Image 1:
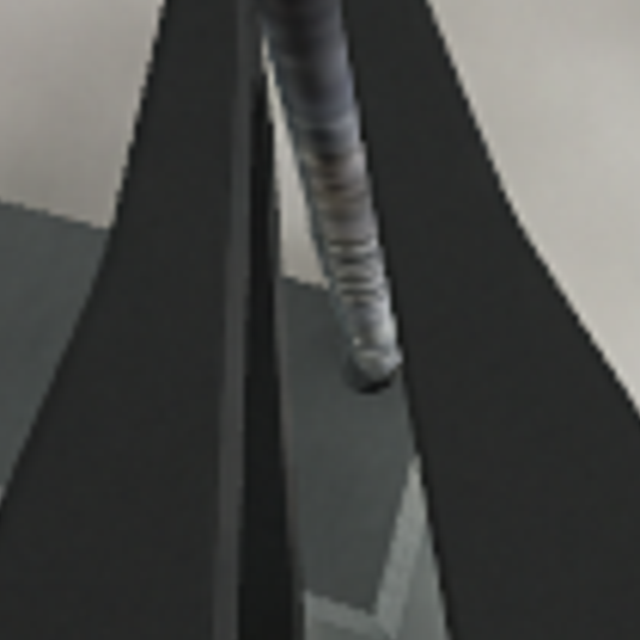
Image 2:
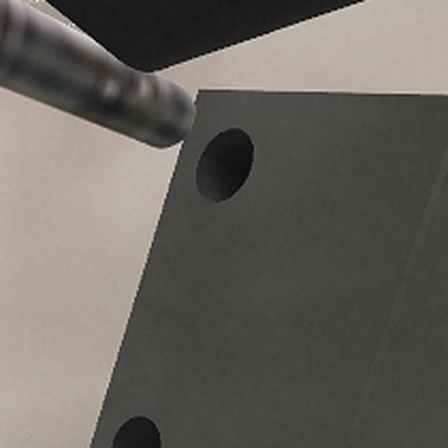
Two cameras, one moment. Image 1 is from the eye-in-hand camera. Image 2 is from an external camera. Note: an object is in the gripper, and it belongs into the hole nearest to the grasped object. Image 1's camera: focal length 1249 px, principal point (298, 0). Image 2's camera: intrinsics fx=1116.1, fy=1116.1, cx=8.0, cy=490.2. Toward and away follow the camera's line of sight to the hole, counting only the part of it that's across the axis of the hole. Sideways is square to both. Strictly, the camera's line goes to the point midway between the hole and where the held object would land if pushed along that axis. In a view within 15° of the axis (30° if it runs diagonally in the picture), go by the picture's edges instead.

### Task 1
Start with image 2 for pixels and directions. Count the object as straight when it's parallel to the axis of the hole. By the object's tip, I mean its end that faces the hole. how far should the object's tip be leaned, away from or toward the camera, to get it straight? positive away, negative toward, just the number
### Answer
+2°
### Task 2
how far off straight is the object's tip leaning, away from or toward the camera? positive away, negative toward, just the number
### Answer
-2°
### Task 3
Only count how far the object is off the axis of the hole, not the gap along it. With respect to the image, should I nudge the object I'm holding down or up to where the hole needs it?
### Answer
down
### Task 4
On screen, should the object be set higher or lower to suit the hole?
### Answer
lower
